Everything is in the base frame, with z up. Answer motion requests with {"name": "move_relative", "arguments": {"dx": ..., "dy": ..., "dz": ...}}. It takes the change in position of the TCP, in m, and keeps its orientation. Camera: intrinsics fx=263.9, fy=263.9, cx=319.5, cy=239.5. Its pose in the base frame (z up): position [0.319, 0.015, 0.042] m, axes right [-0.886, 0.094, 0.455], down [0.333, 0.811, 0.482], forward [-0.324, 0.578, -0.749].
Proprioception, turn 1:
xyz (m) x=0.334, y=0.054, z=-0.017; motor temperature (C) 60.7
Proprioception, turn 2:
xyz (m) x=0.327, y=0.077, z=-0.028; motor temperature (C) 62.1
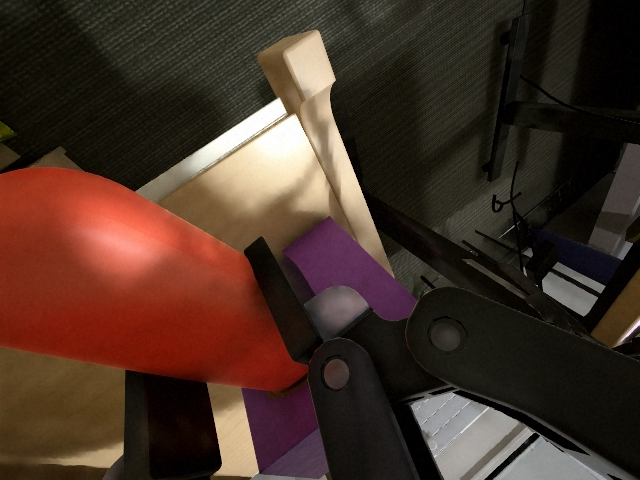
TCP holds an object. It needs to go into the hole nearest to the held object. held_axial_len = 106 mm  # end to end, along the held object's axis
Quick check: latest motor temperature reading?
62.1 C
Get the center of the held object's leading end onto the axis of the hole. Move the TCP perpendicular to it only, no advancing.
{"name": "move_relative", "arguments": {"dx": -0.001, "dy": 0.000, "dz": 0.000}}
